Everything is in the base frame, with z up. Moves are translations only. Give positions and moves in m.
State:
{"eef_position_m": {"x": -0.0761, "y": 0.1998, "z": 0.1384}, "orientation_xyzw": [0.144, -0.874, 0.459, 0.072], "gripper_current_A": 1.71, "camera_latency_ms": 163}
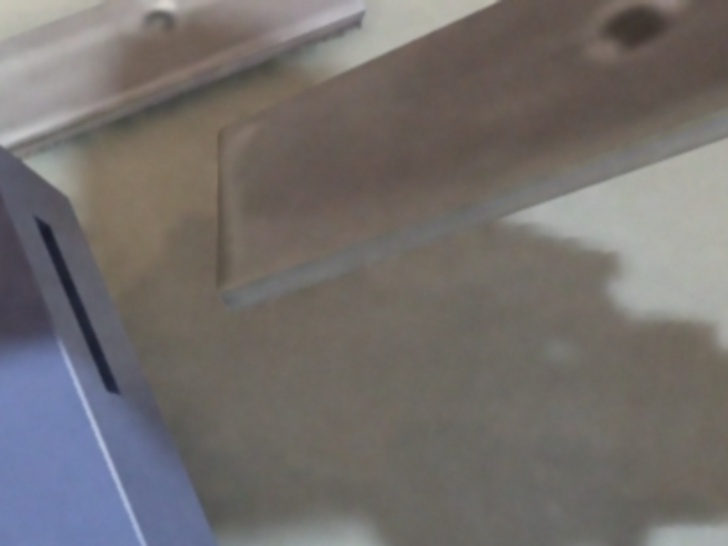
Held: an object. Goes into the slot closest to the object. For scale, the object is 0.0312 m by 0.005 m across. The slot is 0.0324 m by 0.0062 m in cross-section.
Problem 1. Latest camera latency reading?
163 ms

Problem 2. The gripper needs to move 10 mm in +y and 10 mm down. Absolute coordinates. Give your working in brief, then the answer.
Now at {"x": -0.0761, "y": 0.1998, "z": 0.1384}
Move by {"x": 0.0000, "y": 0.0100, "z": -0.0100}
x: -0.0761 + 0.0000 = -0.0761
y: 0.1998 + 0.0100 = 0.2098
z: 0.1384 - 0.0100 = 0.1284
Answer: {"x": -0.0761, "y": 0.2098, "z": 0.1284}
